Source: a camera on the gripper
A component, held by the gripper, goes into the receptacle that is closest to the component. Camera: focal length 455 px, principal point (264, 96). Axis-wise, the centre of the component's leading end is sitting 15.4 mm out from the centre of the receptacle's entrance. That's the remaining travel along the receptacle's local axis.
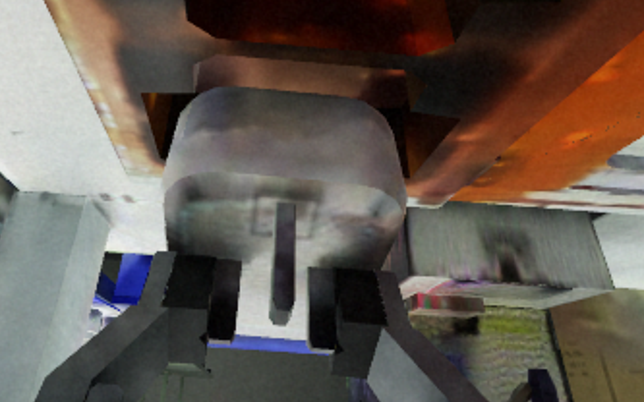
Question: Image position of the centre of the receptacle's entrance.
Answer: (292, 141)
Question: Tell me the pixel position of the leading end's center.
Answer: (276, 183)
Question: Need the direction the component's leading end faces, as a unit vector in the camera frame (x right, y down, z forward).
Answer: [0.05, -0.64, 0.76]
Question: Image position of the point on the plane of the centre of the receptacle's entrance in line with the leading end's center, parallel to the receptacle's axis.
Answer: (278, 138)
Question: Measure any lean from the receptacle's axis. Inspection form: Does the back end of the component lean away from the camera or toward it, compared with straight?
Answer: The back end leans 17° toward the camera.
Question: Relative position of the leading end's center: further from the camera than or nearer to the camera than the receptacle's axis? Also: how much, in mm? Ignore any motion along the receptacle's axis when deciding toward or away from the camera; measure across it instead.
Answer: 1.4 mm nearer
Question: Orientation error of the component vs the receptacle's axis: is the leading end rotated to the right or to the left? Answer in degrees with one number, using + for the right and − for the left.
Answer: 0
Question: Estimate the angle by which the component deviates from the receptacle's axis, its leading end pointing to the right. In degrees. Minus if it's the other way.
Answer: 0
